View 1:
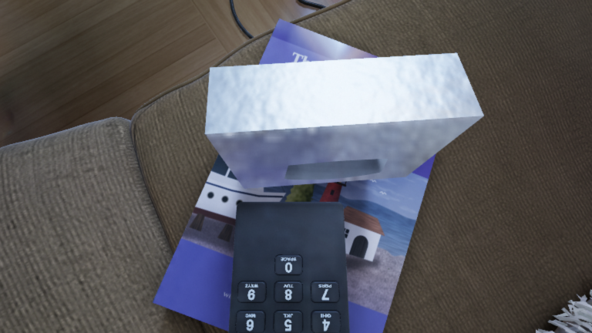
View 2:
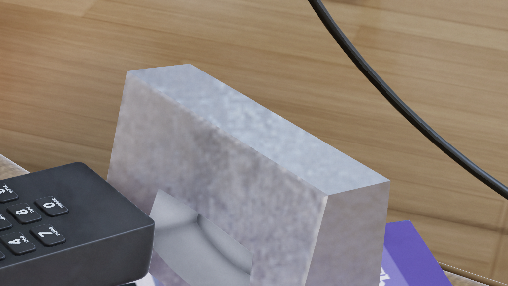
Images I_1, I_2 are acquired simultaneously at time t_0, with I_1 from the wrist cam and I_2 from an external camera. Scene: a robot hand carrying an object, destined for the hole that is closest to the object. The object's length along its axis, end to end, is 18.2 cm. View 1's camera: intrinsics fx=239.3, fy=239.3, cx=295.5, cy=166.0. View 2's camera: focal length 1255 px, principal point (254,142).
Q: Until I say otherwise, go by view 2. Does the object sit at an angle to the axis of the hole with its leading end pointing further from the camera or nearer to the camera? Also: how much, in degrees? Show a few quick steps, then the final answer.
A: If it were straight, the object would be seen about 52° from end-on
It's seen about 59° from end-on
Its rear end leans 59 - 52 = 7° further from the camera, so its leading end points nearer to the camera
So: Nearer, 7°

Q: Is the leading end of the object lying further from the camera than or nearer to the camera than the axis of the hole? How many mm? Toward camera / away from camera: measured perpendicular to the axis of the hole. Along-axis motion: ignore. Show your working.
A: View 2: leading end at (117,220), hole at (197,251)
View 1: leading end at (290,202), hole at (334,170)
Let g be the gap along the axis, d the offset away from view 2's camera, and s the offset downward in view 2
s ≈ -15.0 mm
In view 2 it looks 21.6 mm out along the axis: 0.76 g + 0.65 d + 0.02 s = 21.6
In view 1 it looks -21.4 mm across the axis (right is positive): -0.91 d + 0.42 s = -21.4
Solving: g = 14.6 mm, d = 16.6 mm
So: Further, 16.6 mm

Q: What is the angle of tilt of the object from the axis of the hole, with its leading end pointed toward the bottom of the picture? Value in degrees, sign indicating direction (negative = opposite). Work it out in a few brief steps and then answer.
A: Leading end at (117,220)
30 mm back along its center line: (33,242)
If it were straight, that would be at (38,237)
The difference has a component of 3.8 px toward the bottom of the picture
At about 3.37 px/mm, that's 3.8 / 3.37 = 1.1 mm
Its rear end leans asin(1.1 / 30) = 2° that way, so its leading end points toward the top of the picture
So: -2
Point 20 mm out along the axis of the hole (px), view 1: (340,212)
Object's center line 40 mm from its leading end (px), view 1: (289,302)
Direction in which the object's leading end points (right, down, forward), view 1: [0.00, -0.96, 0.27]
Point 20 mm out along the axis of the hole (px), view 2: (147,263)
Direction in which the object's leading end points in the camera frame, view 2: [0.77, -0.19, 0.61]
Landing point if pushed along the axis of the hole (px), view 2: (153,212)
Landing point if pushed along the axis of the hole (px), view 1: (288,172)
